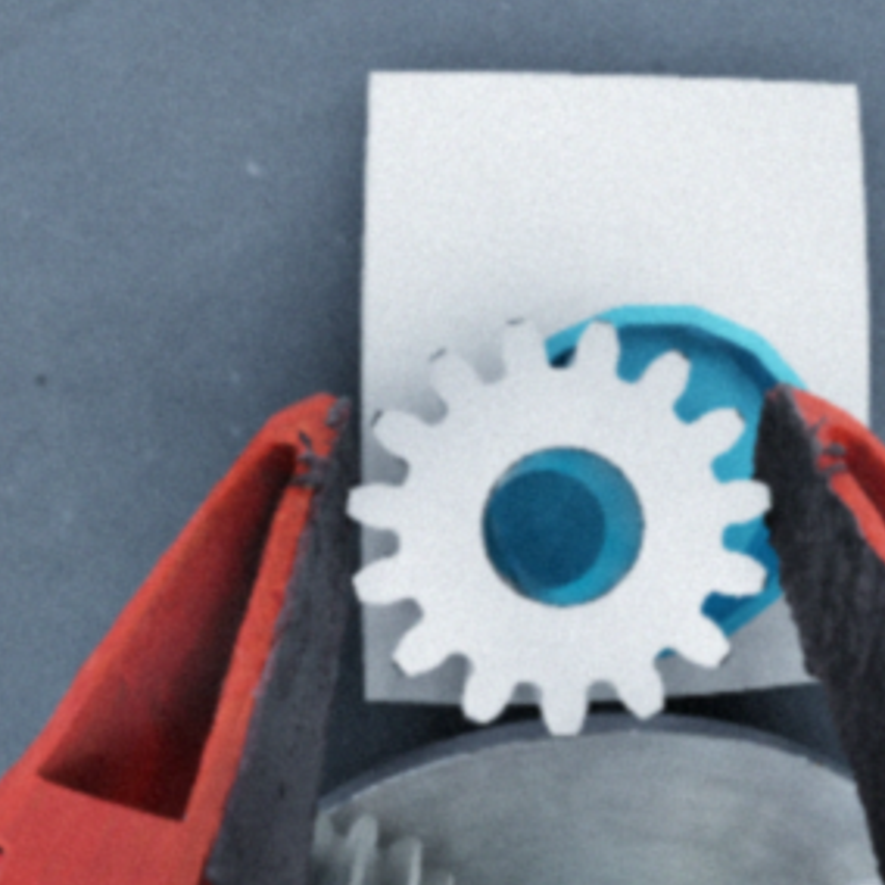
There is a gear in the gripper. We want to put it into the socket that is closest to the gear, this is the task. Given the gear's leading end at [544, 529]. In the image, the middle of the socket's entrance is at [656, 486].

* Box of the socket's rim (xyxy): [490, 323, 812, 640]
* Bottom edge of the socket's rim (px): [652, 642]
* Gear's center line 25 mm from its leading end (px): [562, 526]
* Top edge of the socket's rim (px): [656, 321]
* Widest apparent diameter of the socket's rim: 328 px
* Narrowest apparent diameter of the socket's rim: 311 px
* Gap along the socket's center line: 1.0 cm
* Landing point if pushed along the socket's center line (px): [538, 513]
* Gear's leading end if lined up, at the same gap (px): [671, 499]

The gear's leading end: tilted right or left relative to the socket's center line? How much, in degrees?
0 degrees

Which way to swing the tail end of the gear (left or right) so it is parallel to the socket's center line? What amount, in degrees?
0 degrees

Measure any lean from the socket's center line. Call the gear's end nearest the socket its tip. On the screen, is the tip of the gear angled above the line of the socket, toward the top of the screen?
No

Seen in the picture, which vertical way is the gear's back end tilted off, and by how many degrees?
Up, 14°

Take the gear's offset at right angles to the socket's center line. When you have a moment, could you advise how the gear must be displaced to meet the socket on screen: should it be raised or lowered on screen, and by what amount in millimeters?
Raised, 3 mm

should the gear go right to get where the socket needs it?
yes

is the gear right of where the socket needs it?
no
